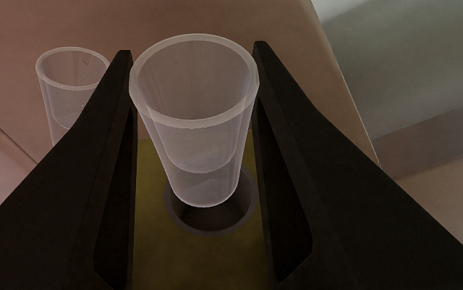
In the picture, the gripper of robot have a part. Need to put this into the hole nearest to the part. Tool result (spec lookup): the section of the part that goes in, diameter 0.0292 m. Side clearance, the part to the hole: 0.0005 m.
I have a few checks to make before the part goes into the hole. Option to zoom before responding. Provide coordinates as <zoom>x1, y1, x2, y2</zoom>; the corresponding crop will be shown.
<zoom>90, 50, 320, 280</zoom>
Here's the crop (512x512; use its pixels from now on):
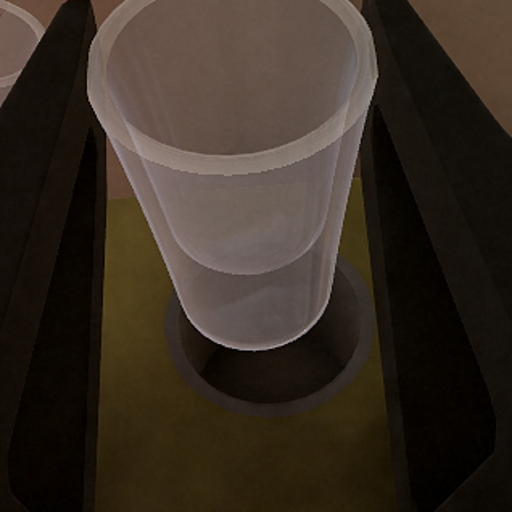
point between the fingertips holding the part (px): (229, 23)
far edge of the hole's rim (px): (265, 242)
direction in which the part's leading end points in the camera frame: [0.00, 0.59, 0.81]
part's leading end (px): (255, 285)
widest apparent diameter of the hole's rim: 183 px
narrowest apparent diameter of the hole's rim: 160 px
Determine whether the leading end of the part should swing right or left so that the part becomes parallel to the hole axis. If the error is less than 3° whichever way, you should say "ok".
ok
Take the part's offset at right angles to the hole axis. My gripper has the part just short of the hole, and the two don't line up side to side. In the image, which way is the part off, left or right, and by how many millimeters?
Left, 2 mm
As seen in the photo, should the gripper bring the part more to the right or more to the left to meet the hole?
It should bring it more to the right.
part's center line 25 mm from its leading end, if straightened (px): (249, 191)
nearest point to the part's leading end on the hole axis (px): (269, 297)
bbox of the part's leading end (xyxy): [180, 223, 331, 353]
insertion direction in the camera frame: [-0.02, 0.58, 0.81]
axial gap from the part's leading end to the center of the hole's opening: 0.007 m
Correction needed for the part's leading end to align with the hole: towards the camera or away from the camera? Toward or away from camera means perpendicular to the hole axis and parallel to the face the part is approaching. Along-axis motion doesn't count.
towards
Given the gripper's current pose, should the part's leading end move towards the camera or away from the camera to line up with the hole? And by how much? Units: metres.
0.002 m towards
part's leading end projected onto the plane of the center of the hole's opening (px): (257, 305)
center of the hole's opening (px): (270, 318)
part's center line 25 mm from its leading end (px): (246, 190)
